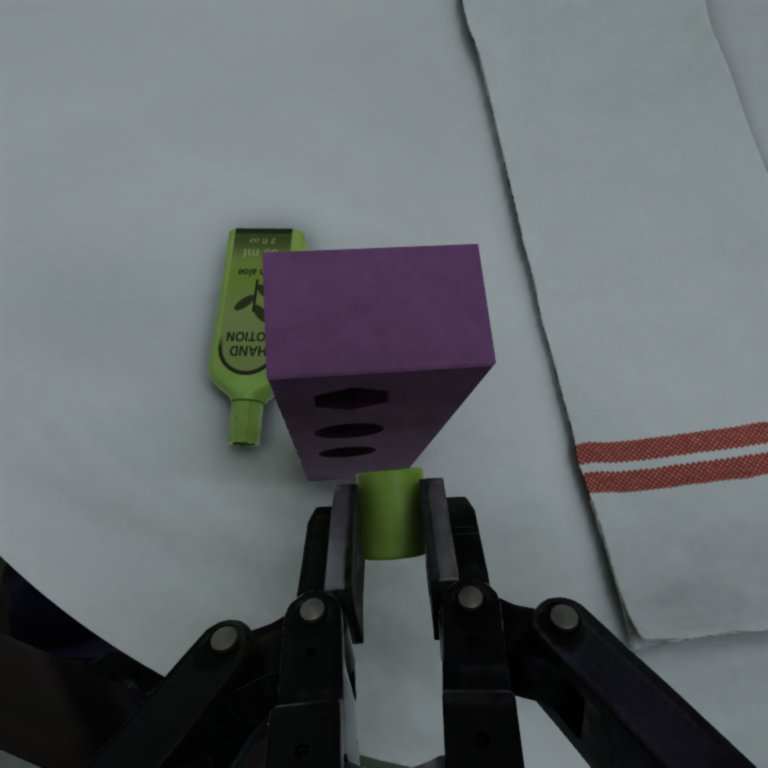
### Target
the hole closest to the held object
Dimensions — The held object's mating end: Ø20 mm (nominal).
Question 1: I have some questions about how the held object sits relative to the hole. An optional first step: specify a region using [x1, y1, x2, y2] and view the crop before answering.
[300, 360, 520, 580]
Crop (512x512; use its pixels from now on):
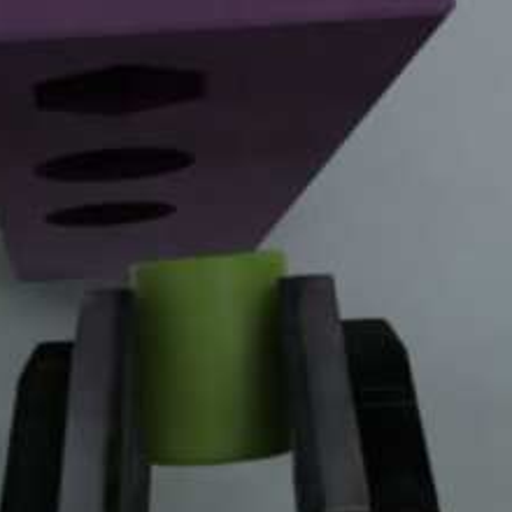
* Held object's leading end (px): [207, 257]
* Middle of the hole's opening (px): [114, 165]
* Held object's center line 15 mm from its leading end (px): [220, 379]
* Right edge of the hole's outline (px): [195, 158]
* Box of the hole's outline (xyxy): [33, 147, 194, 182]
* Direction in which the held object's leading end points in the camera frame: [-0.10, -0.98, 0.18]
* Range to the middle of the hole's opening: 17.3 cm
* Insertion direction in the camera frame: [-0.09, -0.96, 0.28]
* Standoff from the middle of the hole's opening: 13.0 mm
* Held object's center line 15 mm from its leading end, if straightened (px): [219, 379]
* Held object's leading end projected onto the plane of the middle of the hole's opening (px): [198, 155]

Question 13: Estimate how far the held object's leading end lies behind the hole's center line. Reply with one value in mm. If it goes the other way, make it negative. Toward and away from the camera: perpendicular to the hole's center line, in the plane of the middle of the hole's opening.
-2.0

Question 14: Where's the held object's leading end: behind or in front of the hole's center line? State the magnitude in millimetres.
In front, 2.0 mm

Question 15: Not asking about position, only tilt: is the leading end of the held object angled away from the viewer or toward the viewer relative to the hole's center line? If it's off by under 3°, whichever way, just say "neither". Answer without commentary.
Toward
